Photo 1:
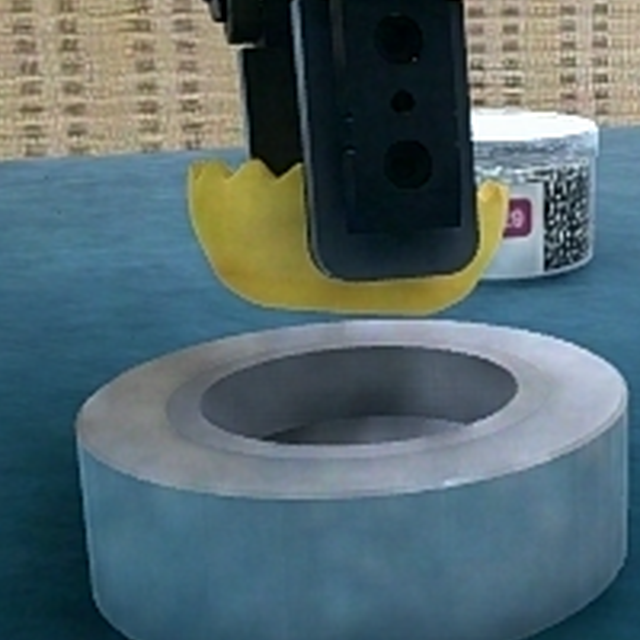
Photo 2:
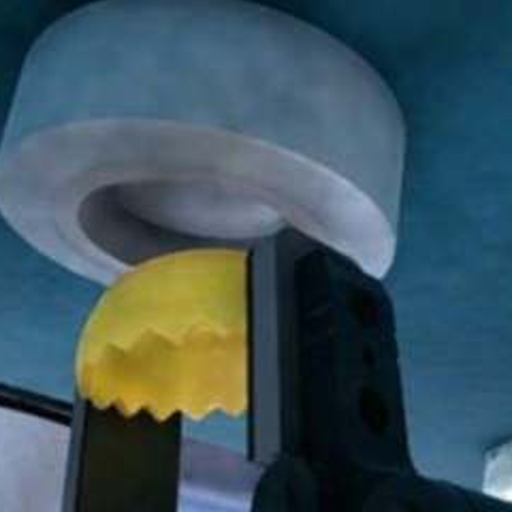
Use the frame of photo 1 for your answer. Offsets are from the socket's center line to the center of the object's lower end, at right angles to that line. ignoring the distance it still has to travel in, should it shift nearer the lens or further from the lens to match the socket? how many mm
nearer the lens, 6.5 mm

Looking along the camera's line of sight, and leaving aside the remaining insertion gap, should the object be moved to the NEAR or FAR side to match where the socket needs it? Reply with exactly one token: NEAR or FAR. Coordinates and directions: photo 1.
NEAR

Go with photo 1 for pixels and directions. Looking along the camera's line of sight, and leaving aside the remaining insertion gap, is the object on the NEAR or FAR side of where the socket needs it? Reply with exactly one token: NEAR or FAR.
FAR

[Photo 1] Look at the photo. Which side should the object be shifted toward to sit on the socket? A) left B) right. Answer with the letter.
B

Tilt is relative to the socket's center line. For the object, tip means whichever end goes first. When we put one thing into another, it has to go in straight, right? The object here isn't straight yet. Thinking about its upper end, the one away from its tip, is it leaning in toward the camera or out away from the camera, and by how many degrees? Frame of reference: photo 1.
Out away from the camera, 13 degrees.

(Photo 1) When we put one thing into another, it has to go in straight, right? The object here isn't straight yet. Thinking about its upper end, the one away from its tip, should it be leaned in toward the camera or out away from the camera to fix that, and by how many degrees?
In toward the camera, 13 degrees.

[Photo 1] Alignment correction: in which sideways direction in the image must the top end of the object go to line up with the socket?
Left
